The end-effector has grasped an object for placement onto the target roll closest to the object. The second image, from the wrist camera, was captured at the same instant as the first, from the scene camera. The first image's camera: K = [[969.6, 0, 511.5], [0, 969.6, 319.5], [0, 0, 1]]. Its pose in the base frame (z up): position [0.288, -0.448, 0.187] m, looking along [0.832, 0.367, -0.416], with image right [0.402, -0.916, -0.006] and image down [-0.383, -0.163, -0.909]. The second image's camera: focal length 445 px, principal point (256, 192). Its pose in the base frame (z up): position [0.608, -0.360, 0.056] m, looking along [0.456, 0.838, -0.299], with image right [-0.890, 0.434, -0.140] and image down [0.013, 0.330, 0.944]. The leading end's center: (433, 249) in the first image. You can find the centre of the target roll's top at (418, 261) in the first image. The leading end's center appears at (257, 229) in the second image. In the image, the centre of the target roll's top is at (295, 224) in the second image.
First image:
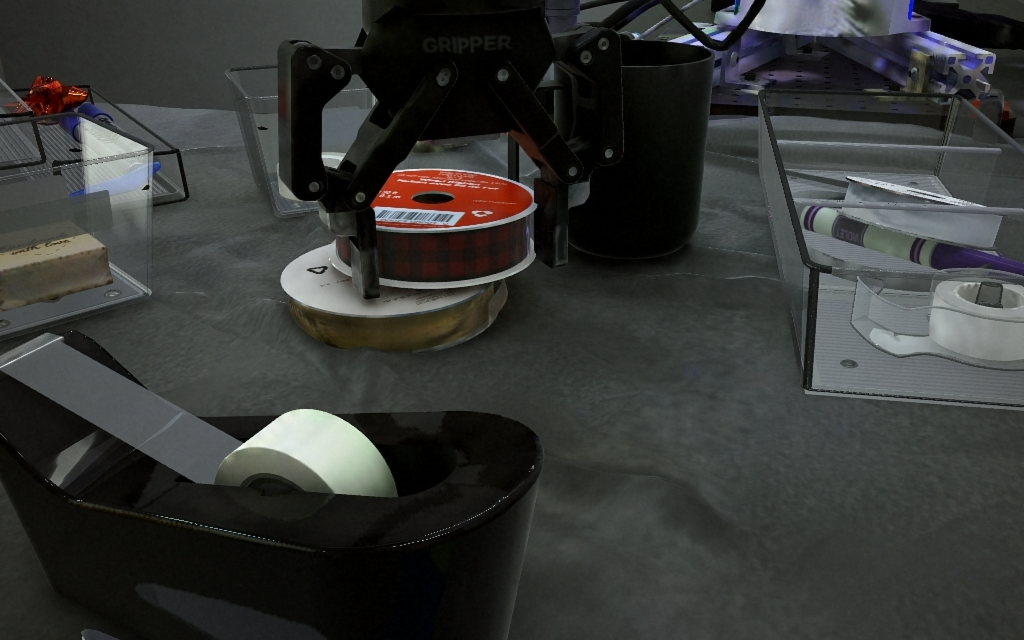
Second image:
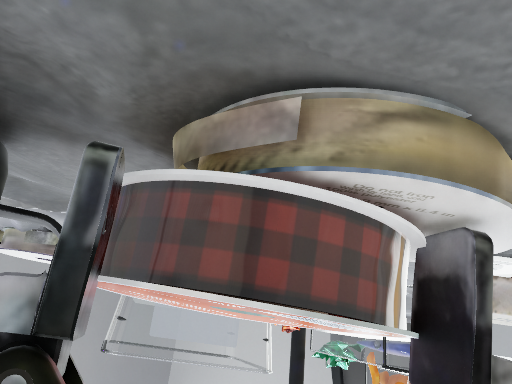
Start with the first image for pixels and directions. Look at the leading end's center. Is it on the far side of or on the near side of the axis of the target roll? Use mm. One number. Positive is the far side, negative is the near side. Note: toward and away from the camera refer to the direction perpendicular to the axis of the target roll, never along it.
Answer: 9.9
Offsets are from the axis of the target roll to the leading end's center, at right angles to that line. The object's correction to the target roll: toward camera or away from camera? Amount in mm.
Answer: Toward camera, 9.9 mm.
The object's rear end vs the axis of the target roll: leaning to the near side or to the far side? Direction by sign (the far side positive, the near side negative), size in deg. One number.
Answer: 1
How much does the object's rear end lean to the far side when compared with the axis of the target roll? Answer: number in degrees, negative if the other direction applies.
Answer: 1
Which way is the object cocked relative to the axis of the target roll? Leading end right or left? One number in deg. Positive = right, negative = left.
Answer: -1
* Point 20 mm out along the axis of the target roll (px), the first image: (416, 221)
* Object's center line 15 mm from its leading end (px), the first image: (433, 219)
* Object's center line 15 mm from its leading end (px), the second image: (249, 276)
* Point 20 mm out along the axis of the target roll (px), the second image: (288, 290)
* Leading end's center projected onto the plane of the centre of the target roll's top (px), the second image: (258, 222)
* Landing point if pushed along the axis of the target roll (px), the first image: (433, 253)
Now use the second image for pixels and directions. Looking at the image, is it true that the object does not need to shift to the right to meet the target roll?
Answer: No
